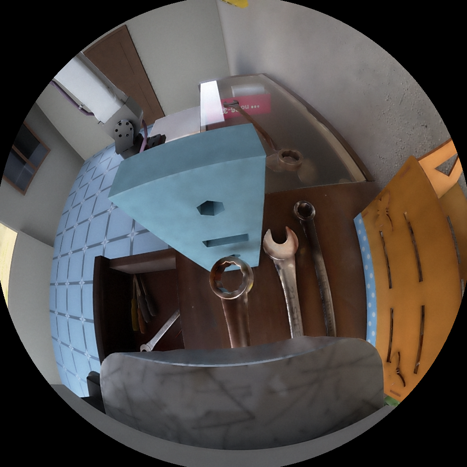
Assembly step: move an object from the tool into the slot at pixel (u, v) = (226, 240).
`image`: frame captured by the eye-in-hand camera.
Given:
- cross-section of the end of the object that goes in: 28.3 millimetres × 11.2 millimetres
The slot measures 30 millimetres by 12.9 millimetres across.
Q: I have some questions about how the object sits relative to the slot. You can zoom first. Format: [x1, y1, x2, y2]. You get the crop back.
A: [160, 200, 320, 360]
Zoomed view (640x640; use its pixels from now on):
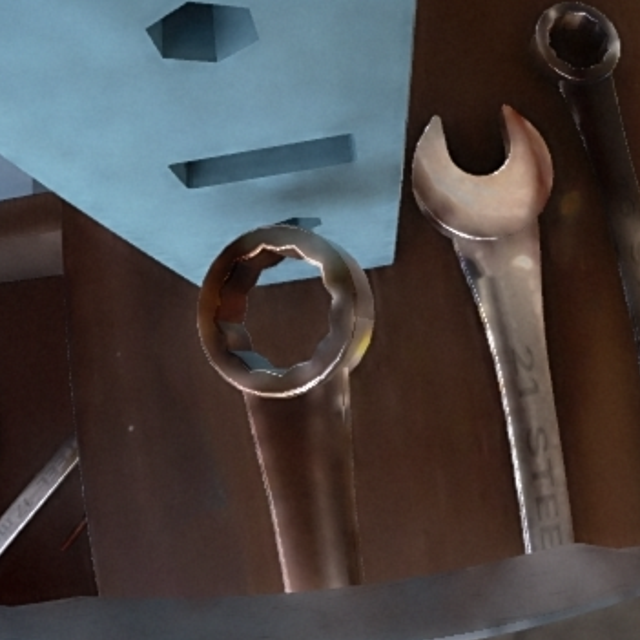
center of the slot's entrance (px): (265, 163)
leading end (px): (273, 231)
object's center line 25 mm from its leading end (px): (292, 369)
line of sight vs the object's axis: 75 deg
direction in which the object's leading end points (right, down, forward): [-0.14, -0.91, 0.40]
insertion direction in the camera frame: [-0.13, -0.91, 0.39]
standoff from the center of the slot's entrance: 8 mm
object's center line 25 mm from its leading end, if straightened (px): (291, 369)
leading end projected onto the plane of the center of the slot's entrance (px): (268, 191)

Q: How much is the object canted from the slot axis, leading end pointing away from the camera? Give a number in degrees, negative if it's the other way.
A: 0

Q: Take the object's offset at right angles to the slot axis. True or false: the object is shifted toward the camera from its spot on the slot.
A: False

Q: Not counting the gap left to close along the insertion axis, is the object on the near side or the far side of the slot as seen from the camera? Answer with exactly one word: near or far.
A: far

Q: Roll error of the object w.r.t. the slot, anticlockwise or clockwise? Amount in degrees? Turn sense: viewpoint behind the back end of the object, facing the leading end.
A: 16 deg anticlockwise

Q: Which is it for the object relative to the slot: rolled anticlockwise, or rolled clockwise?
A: anticlockwise
